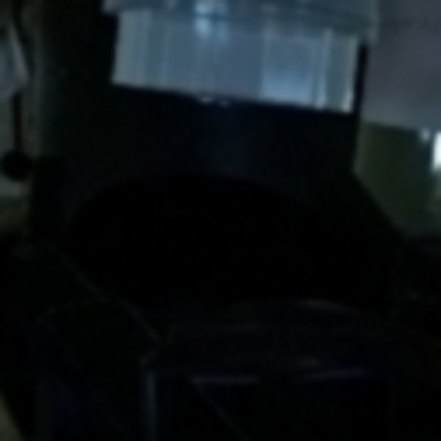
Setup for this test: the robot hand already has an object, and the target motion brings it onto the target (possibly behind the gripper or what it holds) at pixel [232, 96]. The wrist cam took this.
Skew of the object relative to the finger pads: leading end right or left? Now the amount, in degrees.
0°
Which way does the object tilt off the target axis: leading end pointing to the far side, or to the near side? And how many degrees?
near side, 22°
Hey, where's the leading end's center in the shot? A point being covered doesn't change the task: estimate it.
(204, 239)
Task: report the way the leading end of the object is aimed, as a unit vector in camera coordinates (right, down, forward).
[0.02, -0.91, -0.40]
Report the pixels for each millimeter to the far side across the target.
0.1
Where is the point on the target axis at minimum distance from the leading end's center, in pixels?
(214, 230)
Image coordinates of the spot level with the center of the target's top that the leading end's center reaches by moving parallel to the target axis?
(223, 96)
